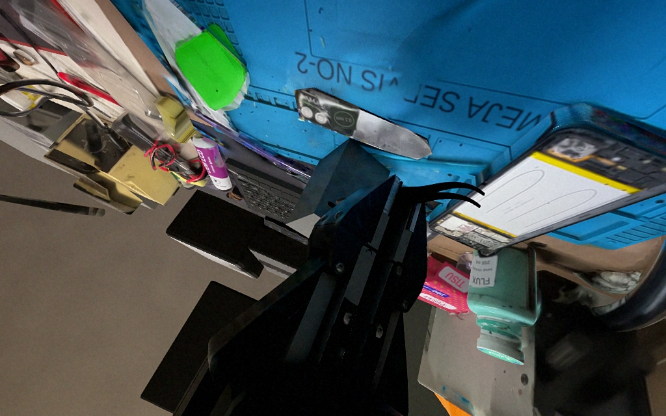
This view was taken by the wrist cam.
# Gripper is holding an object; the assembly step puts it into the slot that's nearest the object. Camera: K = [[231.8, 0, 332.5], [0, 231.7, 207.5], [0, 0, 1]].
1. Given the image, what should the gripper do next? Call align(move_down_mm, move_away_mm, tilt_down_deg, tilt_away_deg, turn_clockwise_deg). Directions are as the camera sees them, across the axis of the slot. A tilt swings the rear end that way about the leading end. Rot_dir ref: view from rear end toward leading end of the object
align(0.2, 1.7, -7, 8, 0)

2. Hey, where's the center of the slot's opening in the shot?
[333, 206]

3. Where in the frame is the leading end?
[339, 203]

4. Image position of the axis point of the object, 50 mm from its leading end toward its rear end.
[379, 199]

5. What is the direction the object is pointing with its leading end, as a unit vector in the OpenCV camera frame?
[-0.44, 0.03, 0.90]

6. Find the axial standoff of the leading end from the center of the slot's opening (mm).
10.7 mm

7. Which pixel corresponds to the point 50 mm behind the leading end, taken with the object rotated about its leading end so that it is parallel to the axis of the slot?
[384, 186]

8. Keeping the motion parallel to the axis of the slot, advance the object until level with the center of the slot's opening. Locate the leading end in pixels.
[331, 206]
